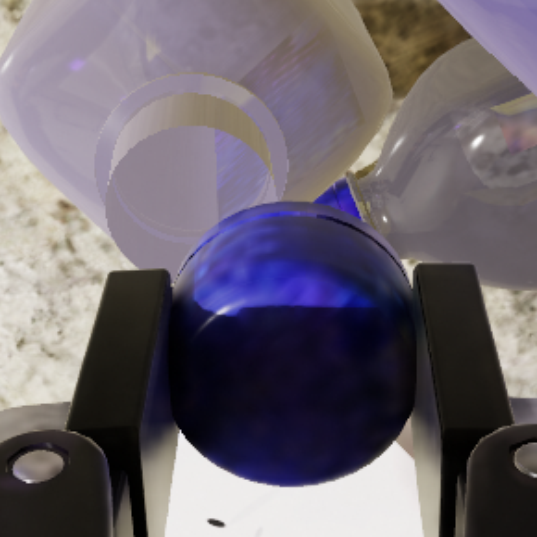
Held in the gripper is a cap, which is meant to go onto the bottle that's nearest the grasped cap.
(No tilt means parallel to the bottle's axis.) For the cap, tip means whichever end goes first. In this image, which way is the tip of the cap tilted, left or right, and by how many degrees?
Right, 5.4 degrees

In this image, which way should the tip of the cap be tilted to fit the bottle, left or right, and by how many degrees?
Left, 5.4 degrees

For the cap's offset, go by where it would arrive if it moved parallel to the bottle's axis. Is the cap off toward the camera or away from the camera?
away from the camera

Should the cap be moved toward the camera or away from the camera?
toward the camera

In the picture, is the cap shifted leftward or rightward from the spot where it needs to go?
It's shifted rightward.
